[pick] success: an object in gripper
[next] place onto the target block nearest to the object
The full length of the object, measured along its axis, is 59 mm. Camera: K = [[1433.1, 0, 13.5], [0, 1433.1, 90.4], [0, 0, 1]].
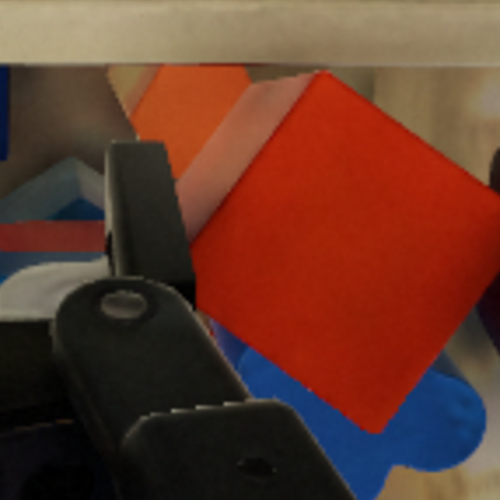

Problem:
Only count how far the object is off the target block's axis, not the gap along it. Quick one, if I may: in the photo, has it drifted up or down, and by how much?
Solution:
Down, 1 mm
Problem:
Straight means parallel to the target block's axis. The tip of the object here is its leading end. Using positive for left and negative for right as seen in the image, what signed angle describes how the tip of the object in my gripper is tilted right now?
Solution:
-2°
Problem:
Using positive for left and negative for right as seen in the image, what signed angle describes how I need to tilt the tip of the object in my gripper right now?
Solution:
2°
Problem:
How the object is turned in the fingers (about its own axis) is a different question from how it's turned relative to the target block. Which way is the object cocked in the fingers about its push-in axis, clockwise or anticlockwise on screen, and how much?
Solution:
clockwise, 35°
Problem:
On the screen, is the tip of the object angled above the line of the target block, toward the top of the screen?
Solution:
No
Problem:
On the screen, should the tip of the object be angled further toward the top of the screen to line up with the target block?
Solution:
Yes
